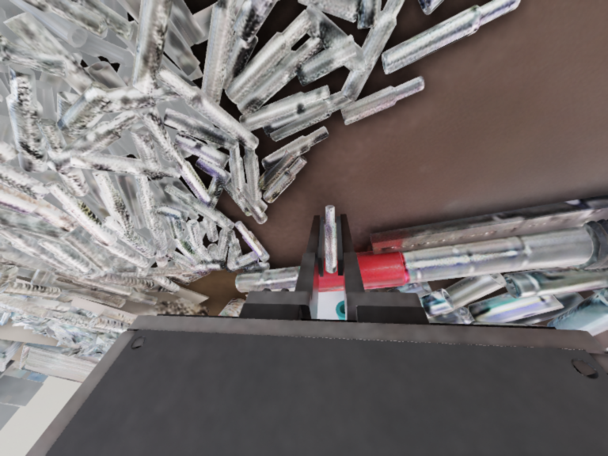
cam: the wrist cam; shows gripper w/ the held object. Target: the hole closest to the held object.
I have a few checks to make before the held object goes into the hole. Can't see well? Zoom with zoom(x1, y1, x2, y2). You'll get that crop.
zoom(290, 230, 390, 330)
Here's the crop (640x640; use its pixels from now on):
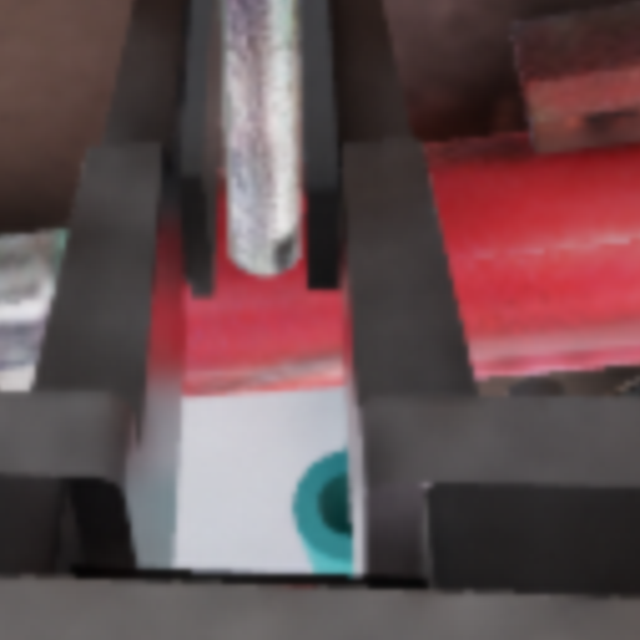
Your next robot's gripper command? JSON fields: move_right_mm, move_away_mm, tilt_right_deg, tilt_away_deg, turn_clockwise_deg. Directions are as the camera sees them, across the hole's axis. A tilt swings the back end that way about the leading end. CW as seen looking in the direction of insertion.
{"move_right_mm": 1.3, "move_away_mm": -3.3, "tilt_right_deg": -12, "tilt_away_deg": -9, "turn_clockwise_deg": 0}
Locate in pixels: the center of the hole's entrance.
(350, 504)
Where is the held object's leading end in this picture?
(264, 253)
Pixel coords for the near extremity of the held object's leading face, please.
(273, 278)
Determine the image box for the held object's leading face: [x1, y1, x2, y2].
[229, 230, 300, 278]
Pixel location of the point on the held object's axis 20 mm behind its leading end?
(261, 123)
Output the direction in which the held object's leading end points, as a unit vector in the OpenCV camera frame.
[0.08, 0.86, 0.50]
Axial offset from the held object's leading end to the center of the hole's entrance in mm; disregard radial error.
58.4 mm
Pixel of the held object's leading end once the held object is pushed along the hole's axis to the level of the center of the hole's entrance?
(336, 486)
